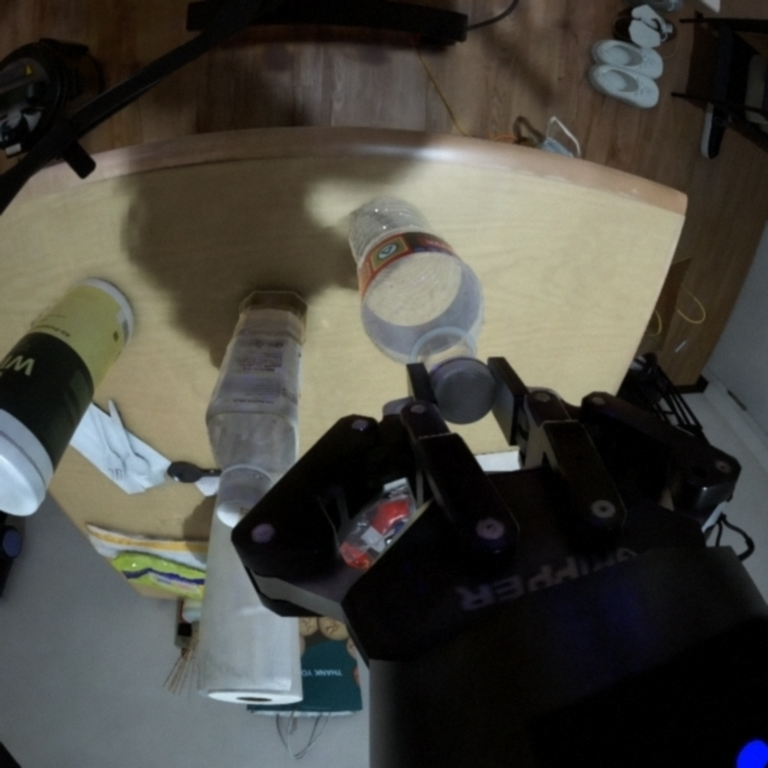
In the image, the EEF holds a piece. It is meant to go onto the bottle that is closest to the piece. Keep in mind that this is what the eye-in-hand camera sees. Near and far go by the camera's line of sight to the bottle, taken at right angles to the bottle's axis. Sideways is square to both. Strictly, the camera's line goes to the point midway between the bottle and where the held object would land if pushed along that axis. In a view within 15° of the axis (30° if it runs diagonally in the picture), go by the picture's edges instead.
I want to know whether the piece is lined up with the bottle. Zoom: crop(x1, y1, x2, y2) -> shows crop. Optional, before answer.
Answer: crop(370, 300, 510, 440)
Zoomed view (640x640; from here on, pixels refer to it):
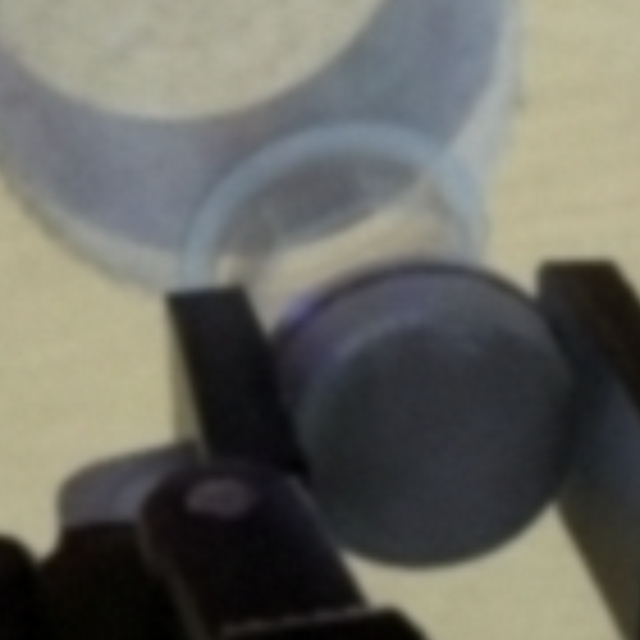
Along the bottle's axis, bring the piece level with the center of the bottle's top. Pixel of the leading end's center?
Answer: (368, 308)
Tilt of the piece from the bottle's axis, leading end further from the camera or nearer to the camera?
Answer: Further
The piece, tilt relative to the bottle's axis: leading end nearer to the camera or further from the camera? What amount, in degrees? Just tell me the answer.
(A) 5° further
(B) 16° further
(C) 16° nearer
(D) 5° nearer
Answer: B
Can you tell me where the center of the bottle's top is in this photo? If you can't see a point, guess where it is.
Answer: (365, 304)
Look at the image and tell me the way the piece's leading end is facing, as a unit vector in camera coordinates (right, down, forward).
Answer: [-0.02, -0.41, 0.91]
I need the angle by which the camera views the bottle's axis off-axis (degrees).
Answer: 40°
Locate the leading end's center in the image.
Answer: (406, 397)
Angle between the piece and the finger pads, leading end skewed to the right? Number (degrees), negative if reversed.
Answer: 0
